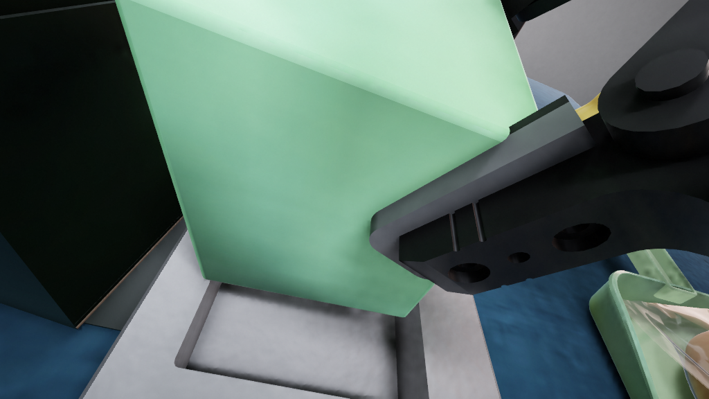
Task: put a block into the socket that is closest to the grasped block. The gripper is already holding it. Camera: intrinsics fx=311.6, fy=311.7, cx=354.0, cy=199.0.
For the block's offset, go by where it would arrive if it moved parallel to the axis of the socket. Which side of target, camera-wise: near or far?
Far.
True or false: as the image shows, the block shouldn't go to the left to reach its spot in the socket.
True
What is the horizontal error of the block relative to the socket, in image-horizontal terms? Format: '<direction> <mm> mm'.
left 8.6 mm
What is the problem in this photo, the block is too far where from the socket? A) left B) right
A
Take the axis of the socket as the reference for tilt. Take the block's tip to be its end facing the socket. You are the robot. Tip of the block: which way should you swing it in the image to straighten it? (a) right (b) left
b
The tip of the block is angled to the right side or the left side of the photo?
It is angled to the right side.
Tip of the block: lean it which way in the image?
Left
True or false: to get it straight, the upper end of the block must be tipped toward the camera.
False
